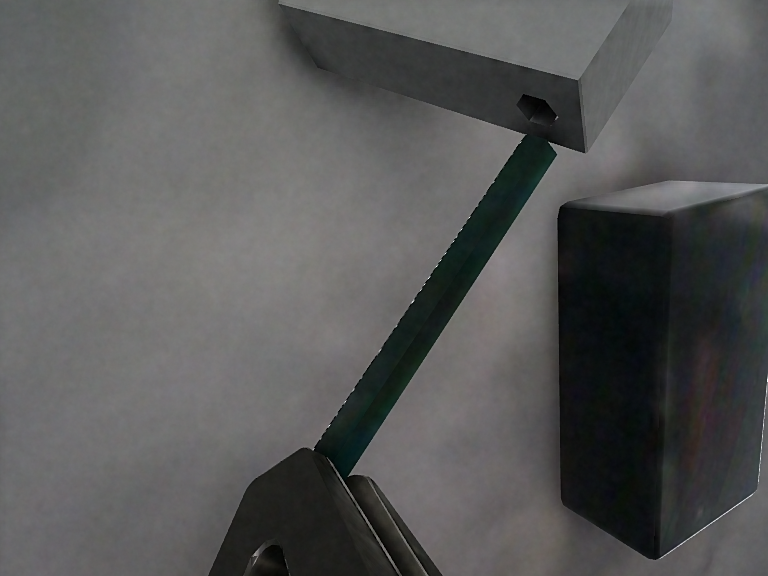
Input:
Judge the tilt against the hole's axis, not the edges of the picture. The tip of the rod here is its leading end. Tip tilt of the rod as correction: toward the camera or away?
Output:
As correction, the tip should be tilted 4.0° toward the camera.

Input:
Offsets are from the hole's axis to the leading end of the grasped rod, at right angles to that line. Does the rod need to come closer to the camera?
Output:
Yes.

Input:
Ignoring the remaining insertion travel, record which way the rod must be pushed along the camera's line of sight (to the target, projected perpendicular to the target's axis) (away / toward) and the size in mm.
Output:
Toward, 5.9 mm

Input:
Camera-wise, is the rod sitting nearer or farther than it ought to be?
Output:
farther

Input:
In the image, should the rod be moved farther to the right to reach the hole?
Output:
No
